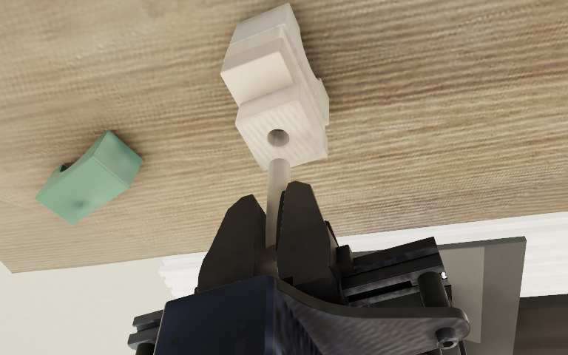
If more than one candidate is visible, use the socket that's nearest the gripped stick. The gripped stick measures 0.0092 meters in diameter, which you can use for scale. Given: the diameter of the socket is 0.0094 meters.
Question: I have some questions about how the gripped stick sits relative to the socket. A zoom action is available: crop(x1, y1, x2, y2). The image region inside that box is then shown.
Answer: crop(230, 100, 350, 220)
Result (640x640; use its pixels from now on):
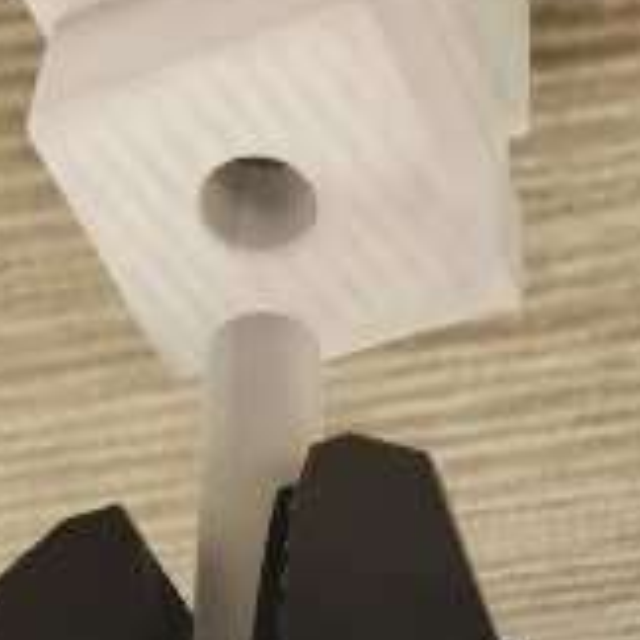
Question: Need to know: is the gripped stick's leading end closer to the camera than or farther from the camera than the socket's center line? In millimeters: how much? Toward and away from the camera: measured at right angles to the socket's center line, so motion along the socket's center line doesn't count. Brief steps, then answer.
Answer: Leading end at (263, 356), socket at (256, 208)
Gap along the axis ≈ 15.4 mm
Pushed straight in, it lands at (277, 240)
Its miss has a component of 28.9 px farther from the camera
Scale that way ≈ 9.88 px/mm
Offset = 28.9 / 9.88 = 2.9 mm
So: 2.9 mm farther
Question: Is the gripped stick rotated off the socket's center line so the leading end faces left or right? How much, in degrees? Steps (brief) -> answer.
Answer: Leading end at (263, 356)
20 mm back along its center line: (261, 528)
If it were straight, that would be at (242, 528)
The difference has a component of 18.7 px right
At about 13.89 px/mm, that's 18.7 / 13.89 = 1.3 mm
Its back end leans asin(1.3 / 20) = 4° that way, so its leading end points left
So: 4 degrees left
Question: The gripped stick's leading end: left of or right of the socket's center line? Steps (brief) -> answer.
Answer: Leading end at (263, 356), socket at (256, 208)
Gap along the axis ≈ 15.4 mm
Pushed straight in, it lands at (277, 240)
Its miss has a component of 24.4 px right
Scale that way ≈ 12.16 px/mm
Offset = 24.4 / 12.16 = 2.0 mm
So: Right
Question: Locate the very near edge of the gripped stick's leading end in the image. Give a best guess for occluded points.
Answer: (269, 309)
